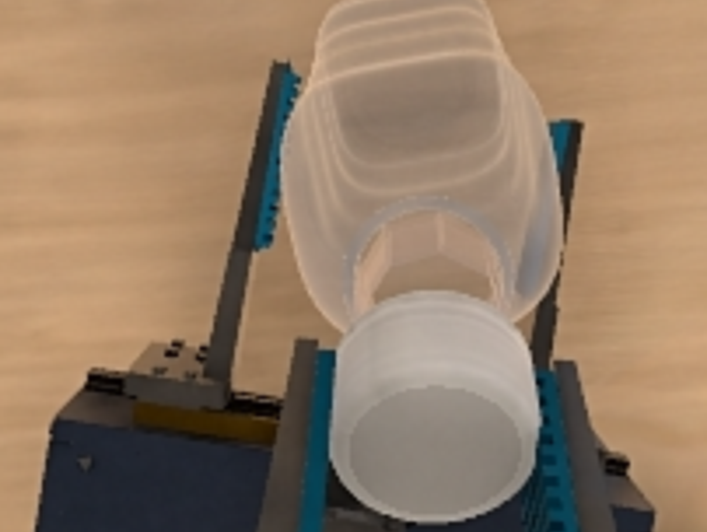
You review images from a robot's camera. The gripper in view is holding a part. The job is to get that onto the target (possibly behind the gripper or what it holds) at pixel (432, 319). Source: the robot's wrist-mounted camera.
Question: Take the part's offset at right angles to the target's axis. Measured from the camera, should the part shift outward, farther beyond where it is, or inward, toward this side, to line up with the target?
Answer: Inward
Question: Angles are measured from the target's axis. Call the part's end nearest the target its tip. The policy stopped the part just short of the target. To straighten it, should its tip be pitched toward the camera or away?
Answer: Its tip should be pitched away from the camera.
